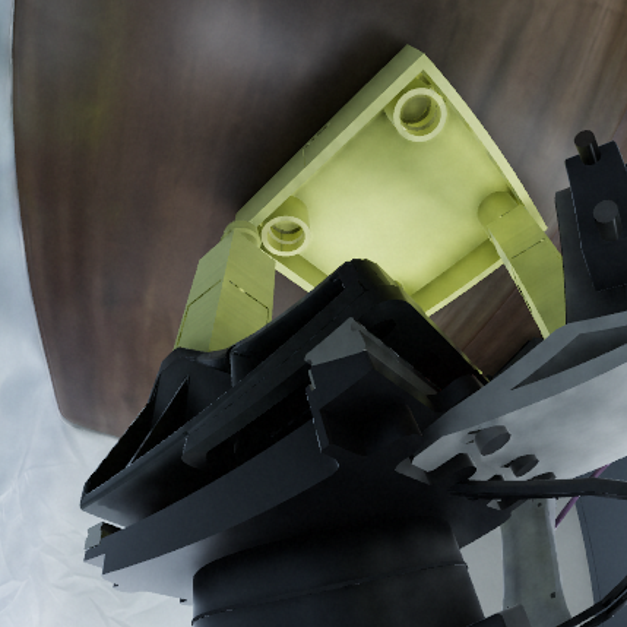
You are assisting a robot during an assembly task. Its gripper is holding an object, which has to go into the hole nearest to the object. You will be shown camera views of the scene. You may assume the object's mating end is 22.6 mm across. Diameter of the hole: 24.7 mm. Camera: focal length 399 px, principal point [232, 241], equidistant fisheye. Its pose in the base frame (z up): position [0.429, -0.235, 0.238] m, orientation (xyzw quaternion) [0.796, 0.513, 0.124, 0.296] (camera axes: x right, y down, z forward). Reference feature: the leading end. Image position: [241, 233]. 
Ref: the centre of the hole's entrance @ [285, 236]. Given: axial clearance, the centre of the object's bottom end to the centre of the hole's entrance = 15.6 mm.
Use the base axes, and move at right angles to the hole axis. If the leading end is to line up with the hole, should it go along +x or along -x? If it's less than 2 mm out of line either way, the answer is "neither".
+x

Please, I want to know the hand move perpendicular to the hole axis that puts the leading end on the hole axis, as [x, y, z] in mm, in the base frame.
[22.5, 19.3, 0.0]

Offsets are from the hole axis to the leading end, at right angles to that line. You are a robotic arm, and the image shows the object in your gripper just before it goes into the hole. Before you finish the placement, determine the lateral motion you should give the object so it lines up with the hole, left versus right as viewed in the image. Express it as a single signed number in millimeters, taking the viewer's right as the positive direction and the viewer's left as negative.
+27.3 mm

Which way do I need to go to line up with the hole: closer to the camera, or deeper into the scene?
Deeper into the scene.

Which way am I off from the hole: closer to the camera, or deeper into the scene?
Closer to the camera.

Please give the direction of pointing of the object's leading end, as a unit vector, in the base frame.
[0.01, 0.02, -1.00]

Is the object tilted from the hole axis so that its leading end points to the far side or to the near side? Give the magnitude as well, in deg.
0 degrees

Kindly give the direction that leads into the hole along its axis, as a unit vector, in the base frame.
[0.00, 0.00, -1.00]

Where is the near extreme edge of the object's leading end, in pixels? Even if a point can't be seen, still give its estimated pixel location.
[242, 219]

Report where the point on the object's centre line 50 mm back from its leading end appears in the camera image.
[231, 291]

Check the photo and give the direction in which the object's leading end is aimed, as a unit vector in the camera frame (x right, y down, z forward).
[0.13, -0.59, 0.80]

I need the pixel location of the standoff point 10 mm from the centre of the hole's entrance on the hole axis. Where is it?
[285, 246]

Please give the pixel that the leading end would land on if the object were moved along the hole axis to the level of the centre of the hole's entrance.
[243, 219]
